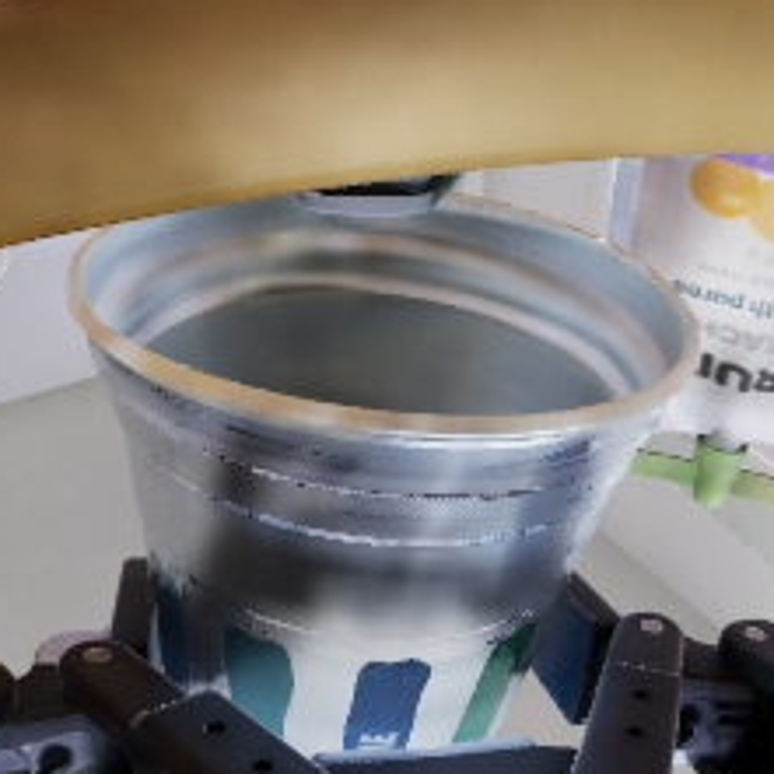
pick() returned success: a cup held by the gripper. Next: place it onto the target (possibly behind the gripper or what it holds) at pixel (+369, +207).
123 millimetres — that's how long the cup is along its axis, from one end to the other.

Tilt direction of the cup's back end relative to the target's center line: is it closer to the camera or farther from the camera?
closer
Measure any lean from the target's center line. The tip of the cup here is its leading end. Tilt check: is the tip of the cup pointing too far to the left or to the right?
right
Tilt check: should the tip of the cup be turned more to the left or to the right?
left
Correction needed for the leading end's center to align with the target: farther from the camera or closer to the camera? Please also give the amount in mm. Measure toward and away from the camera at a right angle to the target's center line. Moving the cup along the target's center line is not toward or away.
1.9 mm farther
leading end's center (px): (387, 256)
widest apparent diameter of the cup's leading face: 641 px
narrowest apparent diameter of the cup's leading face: 236 px
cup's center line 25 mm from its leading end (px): (373, 400)
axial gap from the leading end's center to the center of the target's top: 7.2 mm
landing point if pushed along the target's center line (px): (387, 211)
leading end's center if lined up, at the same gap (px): (370, 252)
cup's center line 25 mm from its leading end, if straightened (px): (386, 398)
